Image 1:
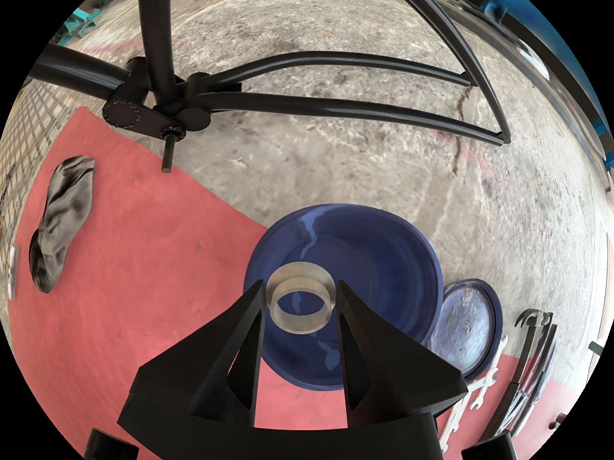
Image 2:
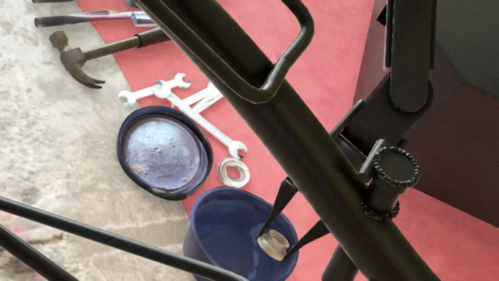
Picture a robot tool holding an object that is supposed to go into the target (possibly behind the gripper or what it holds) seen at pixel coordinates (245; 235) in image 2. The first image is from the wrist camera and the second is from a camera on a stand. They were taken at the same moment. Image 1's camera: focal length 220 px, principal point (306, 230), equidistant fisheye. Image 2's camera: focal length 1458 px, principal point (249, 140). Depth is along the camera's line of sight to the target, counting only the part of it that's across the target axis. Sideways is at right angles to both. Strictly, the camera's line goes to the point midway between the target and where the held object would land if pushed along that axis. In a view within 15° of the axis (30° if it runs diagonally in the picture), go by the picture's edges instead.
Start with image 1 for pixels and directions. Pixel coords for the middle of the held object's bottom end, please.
(300, 292)

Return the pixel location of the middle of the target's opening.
(351, 299)

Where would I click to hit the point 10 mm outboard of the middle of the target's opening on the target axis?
(355, 301)

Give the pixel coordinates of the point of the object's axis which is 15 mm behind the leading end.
(300, 309)

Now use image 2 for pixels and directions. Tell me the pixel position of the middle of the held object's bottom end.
(270, 249)

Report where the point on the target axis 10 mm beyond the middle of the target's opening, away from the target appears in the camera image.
(248, 231)

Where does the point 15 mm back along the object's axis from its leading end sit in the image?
(277, 240)

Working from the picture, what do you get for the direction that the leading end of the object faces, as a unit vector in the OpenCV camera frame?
[-0.62, 0.73, 0.29]

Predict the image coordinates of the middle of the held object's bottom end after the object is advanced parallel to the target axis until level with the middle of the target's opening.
(262, 257)

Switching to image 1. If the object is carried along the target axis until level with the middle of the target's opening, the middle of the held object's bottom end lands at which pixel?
(300, 289)

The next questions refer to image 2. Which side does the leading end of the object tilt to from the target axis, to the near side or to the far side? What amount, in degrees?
near side, 29.6°

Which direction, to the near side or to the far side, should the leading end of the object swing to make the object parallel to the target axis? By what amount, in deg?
far side, 29.6°

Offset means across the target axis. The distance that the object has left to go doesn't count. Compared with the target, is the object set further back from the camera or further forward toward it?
Further forward

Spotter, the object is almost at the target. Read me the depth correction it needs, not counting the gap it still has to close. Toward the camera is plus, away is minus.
-8.9 mm

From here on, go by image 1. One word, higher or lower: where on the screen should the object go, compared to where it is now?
lower

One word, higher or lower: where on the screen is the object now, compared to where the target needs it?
higher
